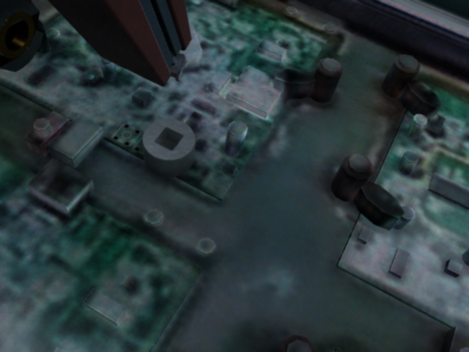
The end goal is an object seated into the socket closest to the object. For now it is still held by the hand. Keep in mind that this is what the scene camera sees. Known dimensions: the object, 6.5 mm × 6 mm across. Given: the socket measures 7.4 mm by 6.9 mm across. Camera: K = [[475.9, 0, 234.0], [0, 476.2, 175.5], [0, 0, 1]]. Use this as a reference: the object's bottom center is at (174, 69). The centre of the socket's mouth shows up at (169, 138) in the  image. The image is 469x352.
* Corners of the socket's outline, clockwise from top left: (166, 126), (184, 135), (172, 151), (153, 141)
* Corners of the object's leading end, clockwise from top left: (170, 56), (187, 61), (179, 81), (162, 76)
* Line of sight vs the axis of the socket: 38 degrees
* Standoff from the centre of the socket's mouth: 24.8 mm
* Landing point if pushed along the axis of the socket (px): (174, 123)
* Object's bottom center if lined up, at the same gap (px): (168, 84)

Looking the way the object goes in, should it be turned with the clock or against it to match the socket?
With it

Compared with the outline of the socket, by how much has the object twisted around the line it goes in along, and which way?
Anticlockwise, 8°.

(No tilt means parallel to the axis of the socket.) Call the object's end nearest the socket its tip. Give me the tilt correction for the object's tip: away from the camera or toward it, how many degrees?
Toward the camera, 20°

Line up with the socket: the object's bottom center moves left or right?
Left

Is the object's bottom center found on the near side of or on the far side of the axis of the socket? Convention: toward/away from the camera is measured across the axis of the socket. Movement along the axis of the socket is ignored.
Far side

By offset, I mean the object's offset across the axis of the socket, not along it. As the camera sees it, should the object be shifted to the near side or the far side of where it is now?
the near side
